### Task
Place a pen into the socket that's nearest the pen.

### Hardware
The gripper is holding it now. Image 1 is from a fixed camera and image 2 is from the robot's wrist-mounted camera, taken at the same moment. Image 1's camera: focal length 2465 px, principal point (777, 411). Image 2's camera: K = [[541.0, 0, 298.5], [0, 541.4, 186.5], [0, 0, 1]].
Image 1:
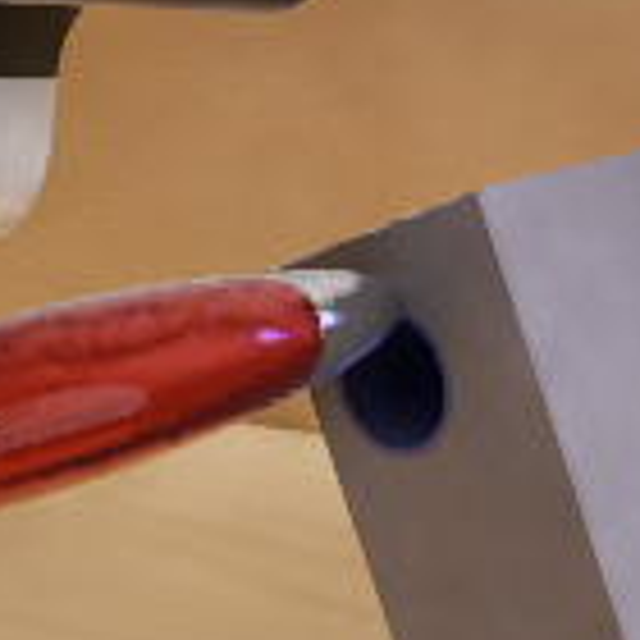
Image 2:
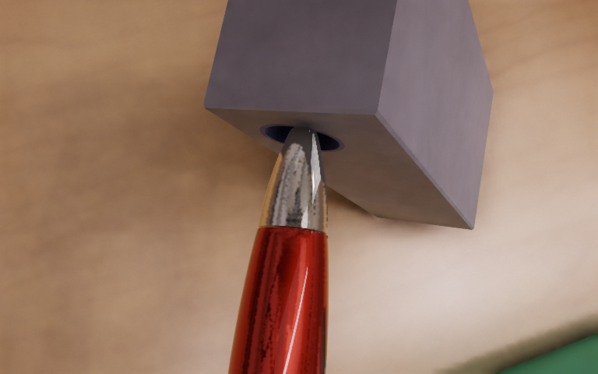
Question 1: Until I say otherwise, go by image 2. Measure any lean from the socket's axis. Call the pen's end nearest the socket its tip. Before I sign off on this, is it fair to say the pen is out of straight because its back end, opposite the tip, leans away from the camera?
No
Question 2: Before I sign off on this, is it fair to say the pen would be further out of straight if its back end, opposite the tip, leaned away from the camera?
No
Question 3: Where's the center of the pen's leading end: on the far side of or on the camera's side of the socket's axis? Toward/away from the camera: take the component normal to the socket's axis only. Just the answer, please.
camera's side
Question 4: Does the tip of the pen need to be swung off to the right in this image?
Yes.
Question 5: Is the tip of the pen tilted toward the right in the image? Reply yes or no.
no
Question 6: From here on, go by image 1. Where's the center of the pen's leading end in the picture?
(391, 301)
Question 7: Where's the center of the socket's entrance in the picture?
(391, 381)
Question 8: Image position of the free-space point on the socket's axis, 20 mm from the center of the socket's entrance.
(221, 435)
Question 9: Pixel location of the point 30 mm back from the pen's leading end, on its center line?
(147, 373)
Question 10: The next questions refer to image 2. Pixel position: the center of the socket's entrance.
(302, 138)
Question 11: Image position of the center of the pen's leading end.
(303, 129)
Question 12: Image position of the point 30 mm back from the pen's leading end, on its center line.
(282, 341)
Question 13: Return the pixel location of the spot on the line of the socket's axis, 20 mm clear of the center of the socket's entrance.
(276, 262)
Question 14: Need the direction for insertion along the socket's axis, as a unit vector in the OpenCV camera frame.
[0.19, -0.97, 0.17]
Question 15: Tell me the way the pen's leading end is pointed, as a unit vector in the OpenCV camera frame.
[0.10, -0.97, 0.20]
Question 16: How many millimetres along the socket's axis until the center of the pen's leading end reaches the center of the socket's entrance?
0.5 mm
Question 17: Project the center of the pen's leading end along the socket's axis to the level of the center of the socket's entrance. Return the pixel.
(304, 126)
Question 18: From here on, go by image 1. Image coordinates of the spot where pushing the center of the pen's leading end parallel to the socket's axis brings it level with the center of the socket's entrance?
(395, 300)
